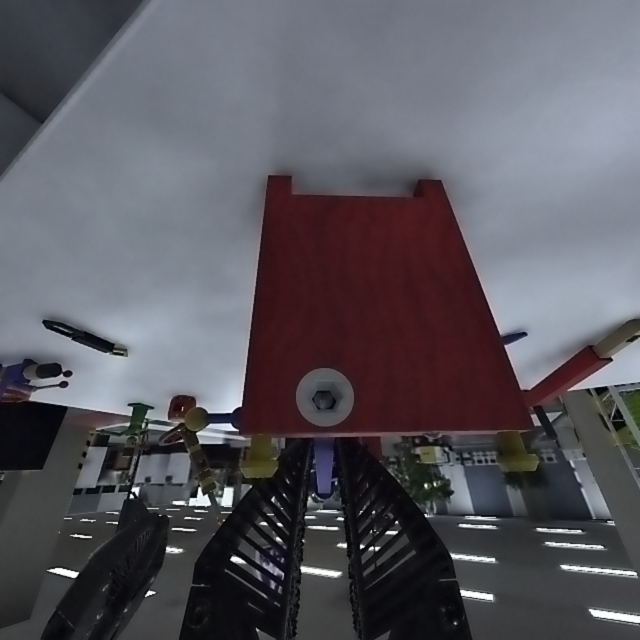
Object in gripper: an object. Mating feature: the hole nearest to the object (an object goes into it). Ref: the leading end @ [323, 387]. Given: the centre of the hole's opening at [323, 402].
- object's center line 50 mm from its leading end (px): [323, 442]
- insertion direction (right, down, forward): [0.04, -0.50, -0.87]
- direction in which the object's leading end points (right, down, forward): [-0.01, -0.66, -0.75]
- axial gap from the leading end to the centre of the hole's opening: 1.4 mm
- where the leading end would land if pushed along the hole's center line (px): [323, 386]

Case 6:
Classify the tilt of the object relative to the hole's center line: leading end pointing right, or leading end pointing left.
left

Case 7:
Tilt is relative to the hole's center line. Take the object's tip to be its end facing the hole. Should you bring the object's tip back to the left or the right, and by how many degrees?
The right, 6°

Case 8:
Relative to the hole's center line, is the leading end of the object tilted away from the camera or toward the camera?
away

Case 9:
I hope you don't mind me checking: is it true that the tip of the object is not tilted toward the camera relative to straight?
Yes

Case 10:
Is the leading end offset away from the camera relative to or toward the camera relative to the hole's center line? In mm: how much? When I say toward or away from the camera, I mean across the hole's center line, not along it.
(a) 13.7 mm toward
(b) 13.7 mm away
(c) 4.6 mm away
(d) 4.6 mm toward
c

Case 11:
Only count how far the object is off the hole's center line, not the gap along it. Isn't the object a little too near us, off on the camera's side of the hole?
No
